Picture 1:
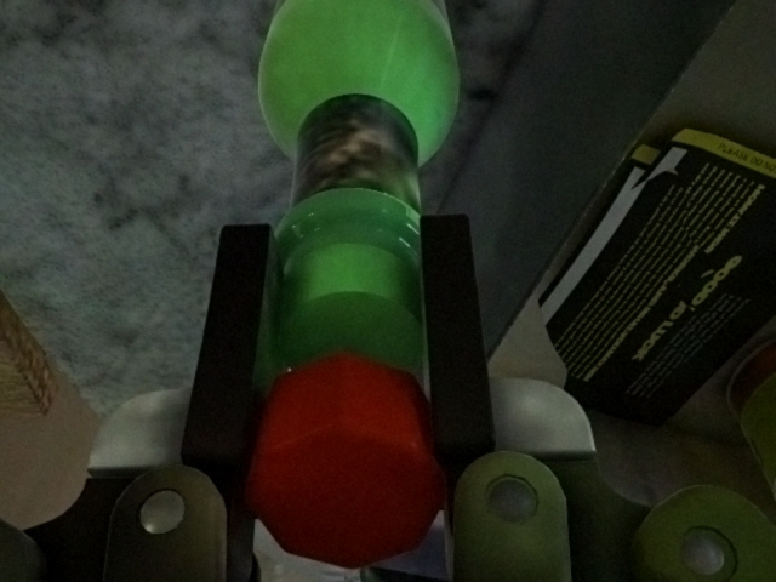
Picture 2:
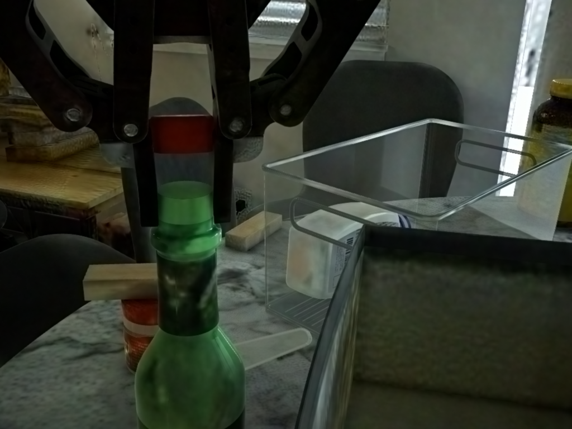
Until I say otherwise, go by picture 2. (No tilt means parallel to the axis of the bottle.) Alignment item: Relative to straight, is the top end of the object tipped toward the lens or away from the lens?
The top end is tipped 11° away from the lens.

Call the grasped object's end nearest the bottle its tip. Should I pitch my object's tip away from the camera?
Yes.
